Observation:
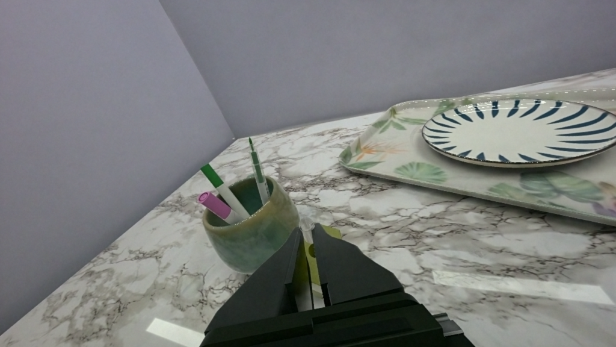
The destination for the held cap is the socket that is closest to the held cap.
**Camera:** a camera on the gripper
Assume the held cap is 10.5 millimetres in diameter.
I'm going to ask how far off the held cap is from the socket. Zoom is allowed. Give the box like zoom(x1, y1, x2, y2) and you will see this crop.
zoom(270, 180, 370, 280)
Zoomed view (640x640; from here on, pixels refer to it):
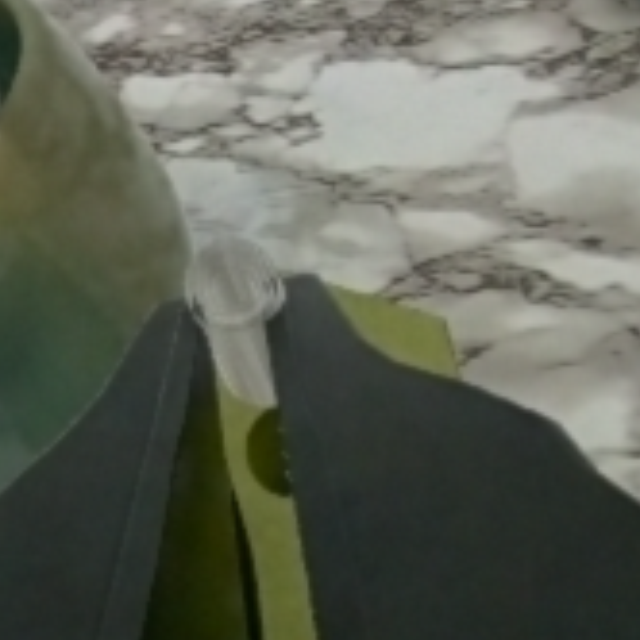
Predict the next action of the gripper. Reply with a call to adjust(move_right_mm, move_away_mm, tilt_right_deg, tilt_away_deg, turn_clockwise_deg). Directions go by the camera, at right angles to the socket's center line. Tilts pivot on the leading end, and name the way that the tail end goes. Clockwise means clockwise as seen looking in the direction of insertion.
adjust(0.3, 1.7, 1, 13, 0)
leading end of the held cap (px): (264, 362)
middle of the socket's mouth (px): (293, 448)
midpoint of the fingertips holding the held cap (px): (271, 427)
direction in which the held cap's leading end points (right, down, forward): [0.09, 0.47, 0.88]
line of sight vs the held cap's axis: 11 degrees
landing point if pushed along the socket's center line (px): (294, 460)
